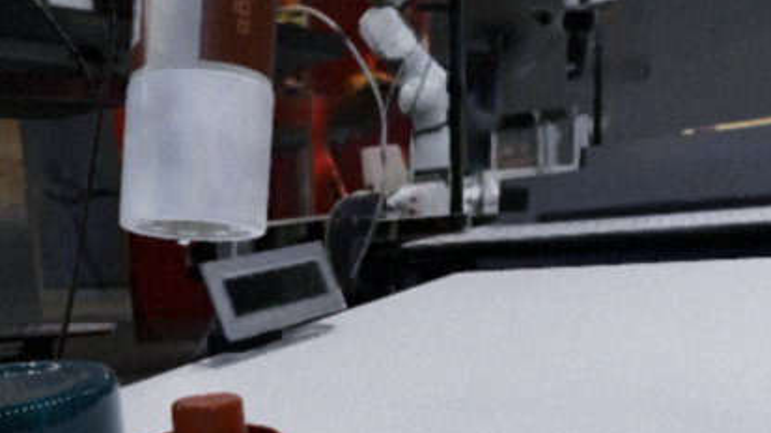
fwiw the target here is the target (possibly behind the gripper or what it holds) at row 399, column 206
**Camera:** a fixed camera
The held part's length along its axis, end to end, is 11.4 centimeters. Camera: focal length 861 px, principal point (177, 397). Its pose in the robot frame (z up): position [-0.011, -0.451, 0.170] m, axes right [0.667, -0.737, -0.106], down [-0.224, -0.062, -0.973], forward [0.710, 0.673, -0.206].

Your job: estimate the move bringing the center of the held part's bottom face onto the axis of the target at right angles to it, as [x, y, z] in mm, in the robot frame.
[-0.3, 0.3, 0.0]

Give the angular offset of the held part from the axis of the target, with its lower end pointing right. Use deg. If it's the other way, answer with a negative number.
-9

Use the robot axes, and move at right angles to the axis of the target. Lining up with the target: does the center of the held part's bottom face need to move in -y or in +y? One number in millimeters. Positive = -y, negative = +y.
0

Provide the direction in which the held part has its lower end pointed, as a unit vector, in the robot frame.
[-0.23, 0.01, -0.97]

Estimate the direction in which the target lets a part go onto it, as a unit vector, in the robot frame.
[0.00, 0.00, -1.00]

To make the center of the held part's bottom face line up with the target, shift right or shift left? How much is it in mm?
0 mm

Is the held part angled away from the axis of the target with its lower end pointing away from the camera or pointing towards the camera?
towards

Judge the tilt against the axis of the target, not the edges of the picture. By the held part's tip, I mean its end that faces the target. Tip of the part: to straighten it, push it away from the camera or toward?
Away

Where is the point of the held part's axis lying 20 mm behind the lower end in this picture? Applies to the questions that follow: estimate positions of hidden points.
(202, 63)

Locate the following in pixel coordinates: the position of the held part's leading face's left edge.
(119, 226)

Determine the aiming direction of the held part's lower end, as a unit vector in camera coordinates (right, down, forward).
[-0.06, 1.00, 0.04]

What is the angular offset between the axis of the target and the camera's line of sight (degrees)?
78°

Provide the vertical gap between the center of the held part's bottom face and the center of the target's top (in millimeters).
21 mm

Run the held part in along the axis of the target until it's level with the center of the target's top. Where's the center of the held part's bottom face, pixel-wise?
(209, 399)

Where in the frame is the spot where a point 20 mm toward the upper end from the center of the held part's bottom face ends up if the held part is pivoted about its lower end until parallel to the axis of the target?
(174, 57)

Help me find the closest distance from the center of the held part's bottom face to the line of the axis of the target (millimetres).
0 mm
